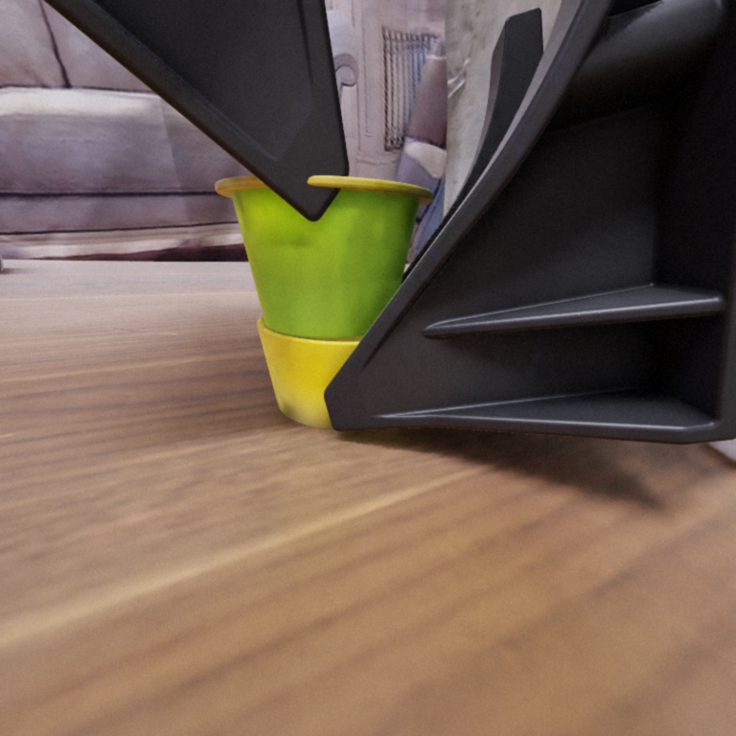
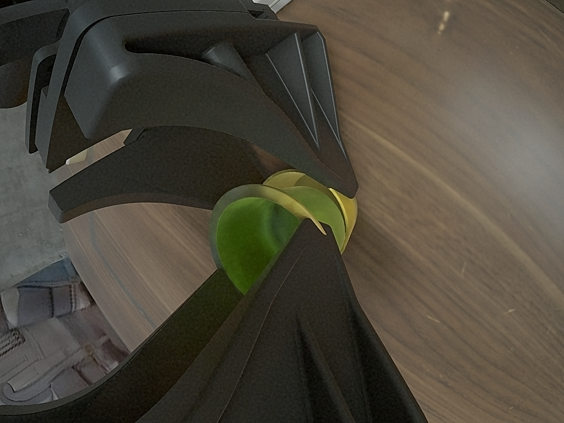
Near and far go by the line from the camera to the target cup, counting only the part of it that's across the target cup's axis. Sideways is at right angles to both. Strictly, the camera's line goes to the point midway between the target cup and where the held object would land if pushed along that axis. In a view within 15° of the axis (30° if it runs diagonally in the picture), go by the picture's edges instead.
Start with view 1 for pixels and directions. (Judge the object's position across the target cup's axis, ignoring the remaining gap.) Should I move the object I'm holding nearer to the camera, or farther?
I should move it farther.

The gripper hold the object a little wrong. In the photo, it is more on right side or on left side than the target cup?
Left side

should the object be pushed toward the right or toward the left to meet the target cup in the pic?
toward the right
